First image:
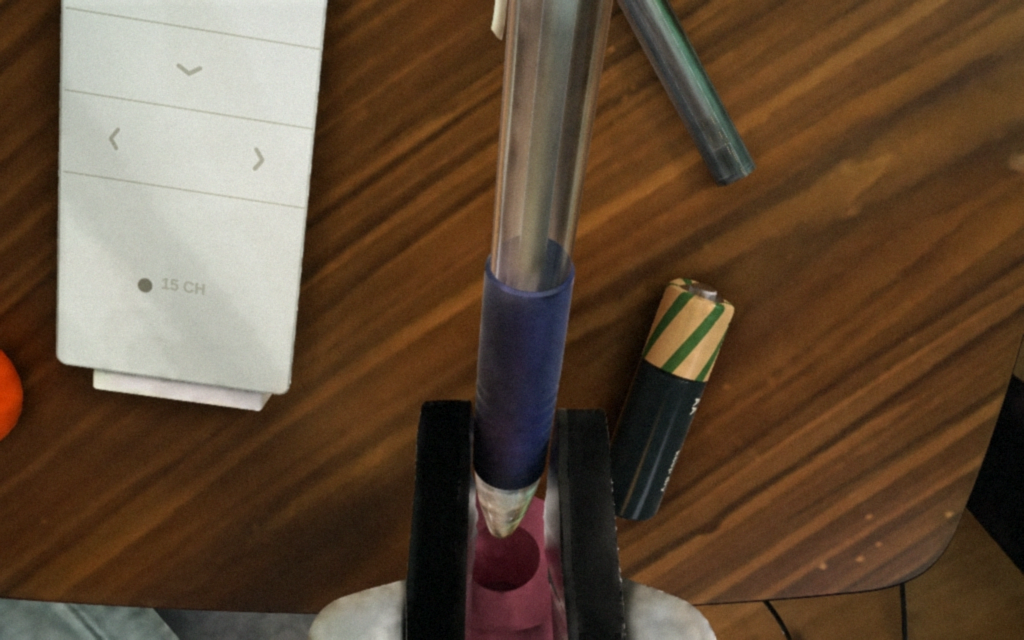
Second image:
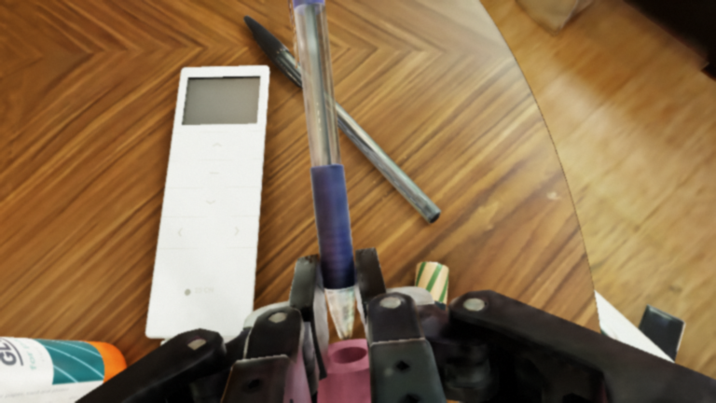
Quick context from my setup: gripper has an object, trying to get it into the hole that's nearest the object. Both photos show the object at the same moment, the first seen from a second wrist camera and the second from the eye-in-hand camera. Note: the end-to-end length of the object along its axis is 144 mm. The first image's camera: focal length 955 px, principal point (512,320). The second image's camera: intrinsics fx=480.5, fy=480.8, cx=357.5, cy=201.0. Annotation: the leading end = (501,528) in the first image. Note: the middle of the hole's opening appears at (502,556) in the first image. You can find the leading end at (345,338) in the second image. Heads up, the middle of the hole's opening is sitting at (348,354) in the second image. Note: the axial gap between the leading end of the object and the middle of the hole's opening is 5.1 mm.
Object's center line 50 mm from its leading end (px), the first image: (525,308)
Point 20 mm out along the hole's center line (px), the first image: (506,476)
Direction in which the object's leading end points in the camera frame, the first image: [-0.07, 0.70, 0.72]
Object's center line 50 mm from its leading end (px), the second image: (329,189)
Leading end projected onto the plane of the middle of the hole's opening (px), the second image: (347,353)
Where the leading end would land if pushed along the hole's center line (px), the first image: (500,547)
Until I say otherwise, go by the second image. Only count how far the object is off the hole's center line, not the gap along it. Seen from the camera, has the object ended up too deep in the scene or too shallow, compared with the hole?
Too deep
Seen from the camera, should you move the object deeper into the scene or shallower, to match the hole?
Shallower
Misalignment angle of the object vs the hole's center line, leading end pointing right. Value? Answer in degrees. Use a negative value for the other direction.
-1.2
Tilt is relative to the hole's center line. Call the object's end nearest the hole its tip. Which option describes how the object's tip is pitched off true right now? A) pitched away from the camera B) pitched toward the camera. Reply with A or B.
A
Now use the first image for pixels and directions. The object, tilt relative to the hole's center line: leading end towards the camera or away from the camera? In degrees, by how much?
Away, 4.6 degrees
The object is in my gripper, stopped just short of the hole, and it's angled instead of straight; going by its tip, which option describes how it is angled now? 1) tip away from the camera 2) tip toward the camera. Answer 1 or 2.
1
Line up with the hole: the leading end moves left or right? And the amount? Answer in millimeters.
0 mm
